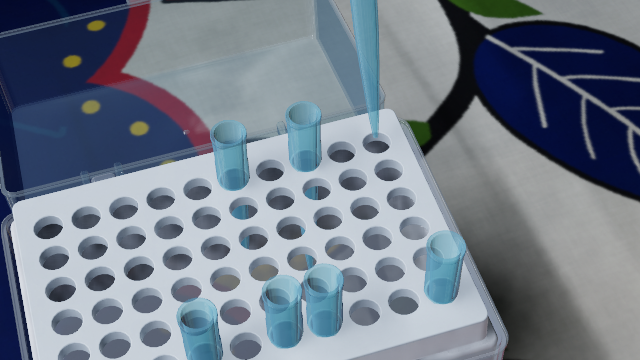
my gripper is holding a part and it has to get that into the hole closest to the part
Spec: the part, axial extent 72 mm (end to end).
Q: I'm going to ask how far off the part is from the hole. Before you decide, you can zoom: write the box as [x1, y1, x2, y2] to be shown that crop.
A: [300, 40, 440, 180]
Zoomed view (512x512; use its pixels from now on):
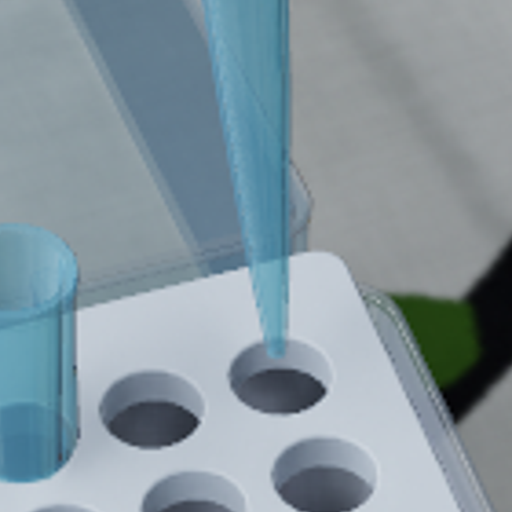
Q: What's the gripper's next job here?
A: Swing the part's tail end 3.5 deg to the right and 7.0 deg toward the viewer, pivoting on its leading end. Then push it straight in.
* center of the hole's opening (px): [281, 375]
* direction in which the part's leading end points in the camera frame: [0.10, 0.72, 0.69]
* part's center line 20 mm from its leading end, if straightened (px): [275, 173]
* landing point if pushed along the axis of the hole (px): [276, 376]
